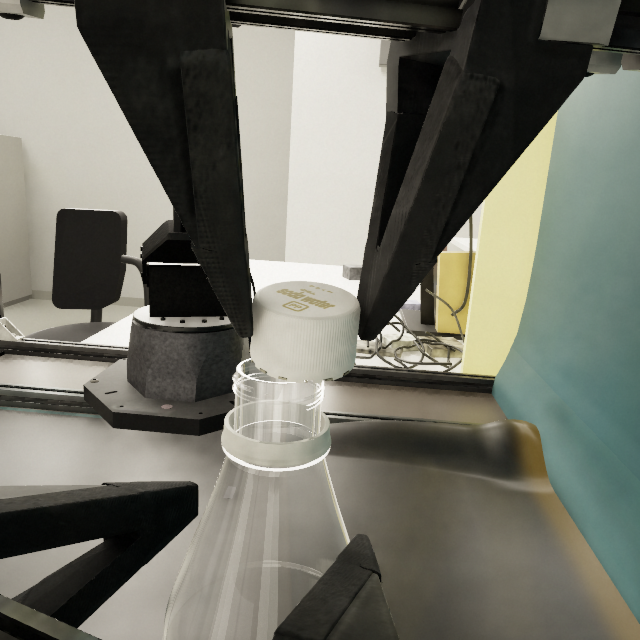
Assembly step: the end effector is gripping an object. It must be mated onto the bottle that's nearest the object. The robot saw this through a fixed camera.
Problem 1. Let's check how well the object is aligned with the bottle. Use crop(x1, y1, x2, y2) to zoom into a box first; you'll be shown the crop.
crop(170, 220, 410, 460)
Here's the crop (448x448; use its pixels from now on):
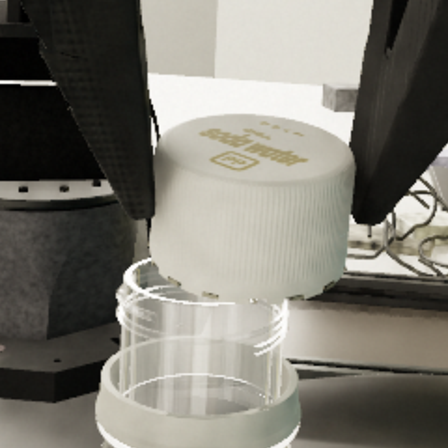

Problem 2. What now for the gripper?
Swing the object's top 10° away from the viewer, pivoting on its lower end. Shift the object 0.006 m to the left and 0.004 m toward the viewer. Then guide it straight on.
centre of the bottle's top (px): [205, 276]
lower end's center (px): [248, 255]
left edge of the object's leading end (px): [148, 249]
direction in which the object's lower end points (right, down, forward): [-0.08, 0.91, 0.40]
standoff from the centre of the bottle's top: 0.003 m
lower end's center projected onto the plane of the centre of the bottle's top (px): [247, 271]
